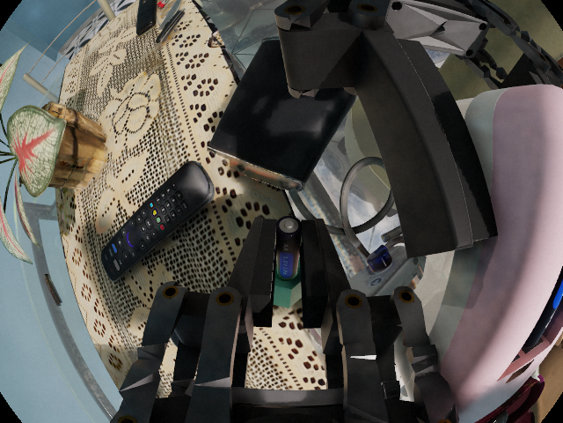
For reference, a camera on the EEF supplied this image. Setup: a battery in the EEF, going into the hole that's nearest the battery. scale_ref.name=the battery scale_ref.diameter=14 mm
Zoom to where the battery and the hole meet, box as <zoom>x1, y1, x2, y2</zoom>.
<zoom>230, 200, 350, 320</zoom>
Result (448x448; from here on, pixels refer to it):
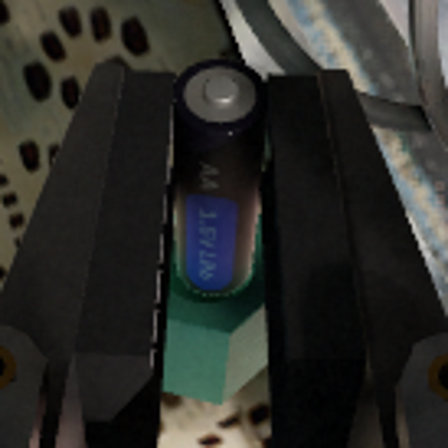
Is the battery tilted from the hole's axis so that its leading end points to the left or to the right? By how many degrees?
Right, 1°
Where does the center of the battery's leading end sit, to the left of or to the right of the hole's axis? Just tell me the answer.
Right
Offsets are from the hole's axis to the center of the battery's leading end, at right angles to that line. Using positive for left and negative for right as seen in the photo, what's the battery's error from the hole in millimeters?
-2 mm
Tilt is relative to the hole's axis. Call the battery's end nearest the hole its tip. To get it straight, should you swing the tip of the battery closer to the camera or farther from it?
closer
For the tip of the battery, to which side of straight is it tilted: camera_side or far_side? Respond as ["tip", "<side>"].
["tip", "far_side"]
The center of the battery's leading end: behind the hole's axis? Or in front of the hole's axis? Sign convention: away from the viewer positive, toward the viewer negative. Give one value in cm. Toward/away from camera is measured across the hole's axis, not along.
-0.2
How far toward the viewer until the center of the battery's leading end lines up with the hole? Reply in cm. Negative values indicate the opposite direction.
-0.2
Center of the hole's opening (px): (205, 261)
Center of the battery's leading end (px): (214, 264)
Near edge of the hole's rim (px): (202, 303)
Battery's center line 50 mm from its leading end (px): (220, 88)
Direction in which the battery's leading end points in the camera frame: [0.00, 0.69, 0.72]
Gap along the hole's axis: 0.3 cm
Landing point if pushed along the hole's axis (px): (213, 272)
